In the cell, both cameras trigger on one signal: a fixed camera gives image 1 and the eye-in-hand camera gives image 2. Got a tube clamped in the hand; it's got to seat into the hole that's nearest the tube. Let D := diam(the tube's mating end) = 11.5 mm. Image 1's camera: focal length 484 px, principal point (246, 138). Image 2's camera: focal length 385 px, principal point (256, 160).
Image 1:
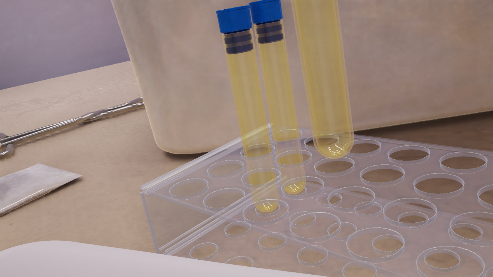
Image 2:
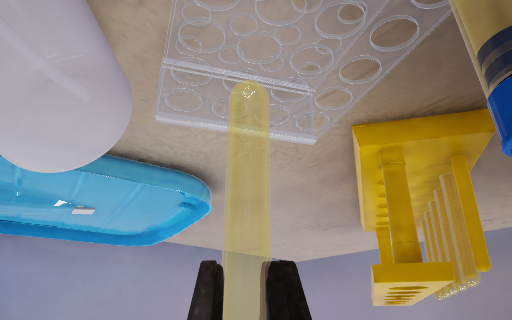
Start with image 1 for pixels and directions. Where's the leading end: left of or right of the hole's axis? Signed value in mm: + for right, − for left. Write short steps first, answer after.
Leading end at (336, 157), hole at (351, 196)
Gap along the axis ≈ 14.1 mm
Pushed straight in, it lands at (341, 200)
Its miss has a component of 10.1 px left
Scale that way ≈ 3.41 px/mm
Offset = 10.1 / 3.41 = 3.0 mm
=> -3.0
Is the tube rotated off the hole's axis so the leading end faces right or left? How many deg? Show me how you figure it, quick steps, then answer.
Leading end at (336, 157)
30 mm back along its center line: (321, 54)
If it were straight, that would be at (323, 54)
The difference has a component of 2.1 px left
At about 3.79 px/mm, that's 2.1 / 3.79 = 0.6 mm
Its back end leans asin(0.6 / 30) = 1° that way, so its leading end points right
=> 1 deg right
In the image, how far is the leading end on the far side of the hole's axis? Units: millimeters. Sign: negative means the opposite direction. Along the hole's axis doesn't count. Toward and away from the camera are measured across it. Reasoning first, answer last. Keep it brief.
Image 1: leading end at (336, 157), hole at (351, 196)
Image 2: leading end at (249, 83), hole at (259, 50)
Let g be the gap along the axis, d the offset away from image 1's camera, and s the offset to the right in image 1
s ≈ -3.0 mm
In image 1 it looks 11.6 mm out along the axis: 0.89 g + 0.46 d + 0.01 s = 11.6
In image 2 it looks -2.9 mm across the axis (right is positive): 0.95 d + 0.3 s = -2.9
Solving: g = 14.2 mm, d = -2.1 mm
=> -2.1
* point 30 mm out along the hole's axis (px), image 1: (340, 101)
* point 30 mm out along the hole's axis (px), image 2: (259, 135)
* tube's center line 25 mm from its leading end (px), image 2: (248, 160)
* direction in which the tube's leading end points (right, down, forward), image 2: [0.01, -0.91, 0.42]
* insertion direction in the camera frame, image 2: [0.00, -0.92, 0.40]
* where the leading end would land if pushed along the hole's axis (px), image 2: (249, 45)
